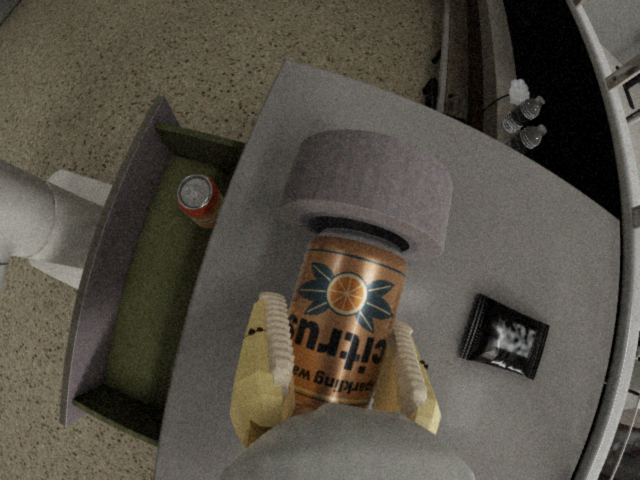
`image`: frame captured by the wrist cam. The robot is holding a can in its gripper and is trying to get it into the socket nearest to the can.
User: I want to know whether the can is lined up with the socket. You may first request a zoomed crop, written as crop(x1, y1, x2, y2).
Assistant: crop(250, 130, 550, 430)
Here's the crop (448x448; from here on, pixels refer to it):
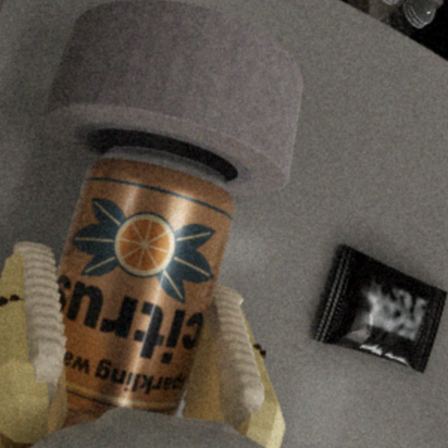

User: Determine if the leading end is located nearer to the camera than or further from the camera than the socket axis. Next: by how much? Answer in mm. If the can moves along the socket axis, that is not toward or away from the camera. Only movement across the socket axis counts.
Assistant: Unclear from this view: somewhere between 2.0 mm further and 14.0 mm further. I'd look again from closer, or from another side.

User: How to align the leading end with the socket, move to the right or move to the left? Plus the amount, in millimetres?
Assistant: 3.2 mm left

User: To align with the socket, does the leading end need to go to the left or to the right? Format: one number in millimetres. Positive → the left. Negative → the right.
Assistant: +3.2

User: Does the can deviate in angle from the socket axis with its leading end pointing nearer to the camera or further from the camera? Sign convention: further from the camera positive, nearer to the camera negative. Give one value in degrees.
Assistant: 0

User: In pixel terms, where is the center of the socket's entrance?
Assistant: (161, 158)

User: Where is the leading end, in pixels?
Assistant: (167, 167)

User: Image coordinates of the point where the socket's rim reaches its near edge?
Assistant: (166, 136)

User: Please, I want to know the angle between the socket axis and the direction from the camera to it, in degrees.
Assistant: 76

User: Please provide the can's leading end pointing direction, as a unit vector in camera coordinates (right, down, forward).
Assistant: [0.27, -0.94, 0.19]

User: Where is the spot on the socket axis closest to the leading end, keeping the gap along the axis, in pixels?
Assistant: (160, 163)

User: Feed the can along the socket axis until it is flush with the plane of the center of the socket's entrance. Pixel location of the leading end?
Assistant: (168, 162)
